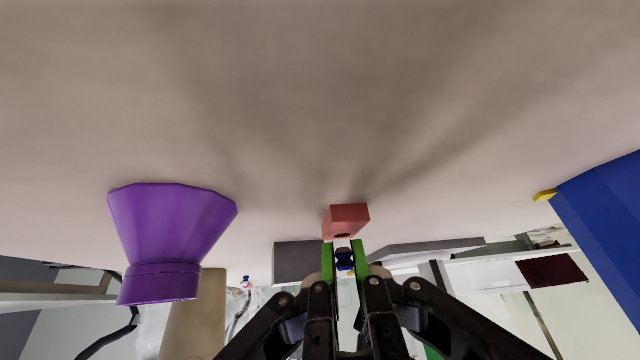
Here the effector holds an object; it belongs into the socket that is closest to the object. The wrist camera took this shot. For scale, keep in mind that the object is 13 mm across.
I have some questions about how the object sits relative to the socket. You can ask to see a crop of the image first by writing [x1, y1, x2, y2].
[290, 190, 390, 290]
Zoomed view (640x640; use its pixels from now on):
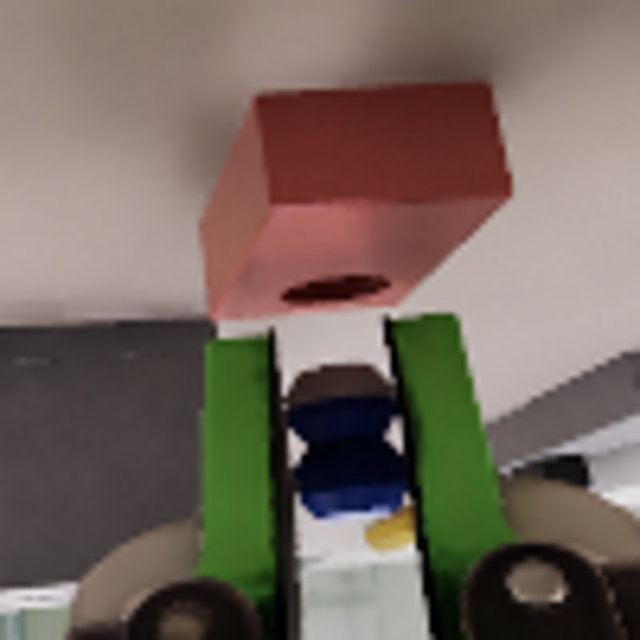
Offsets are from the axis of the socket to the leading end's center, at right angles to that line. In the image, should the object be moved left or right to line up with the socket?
Right
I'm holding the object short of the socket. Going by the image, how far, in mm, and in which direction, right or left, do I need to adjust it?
1.5 mm, right
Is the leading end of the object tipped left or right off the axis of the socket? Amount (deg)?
0°
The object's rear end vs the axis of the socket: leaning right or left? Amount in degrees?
0°
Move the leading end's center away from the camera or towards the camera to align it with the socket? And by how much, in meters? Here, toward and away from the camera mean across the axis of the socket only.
Can't tell exactly from this view: probably between 0.0050 m towards and 0.0110 m away. I'd look again from closer, or from another side.
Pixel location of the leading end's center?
[335, 370]
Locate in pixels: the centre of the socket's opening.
[334, 290]
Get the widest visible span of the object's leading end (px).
98
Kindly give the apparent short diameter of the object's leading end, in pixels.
18
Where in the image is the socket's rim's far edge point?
[336, 303]
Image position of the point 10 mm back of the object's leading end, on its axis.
[349, 459]
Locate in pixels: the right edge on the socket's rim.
[390, 283]
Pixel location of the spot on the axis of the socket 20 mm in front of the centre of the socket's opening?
[361, 457]
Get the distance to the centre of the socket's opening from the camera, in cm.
17.4 cm
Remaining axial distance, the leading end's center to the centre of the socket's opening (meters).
0.0107 m
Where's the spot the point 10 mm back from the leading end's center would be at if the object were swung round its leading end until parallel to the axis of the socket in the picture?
[348, 459]
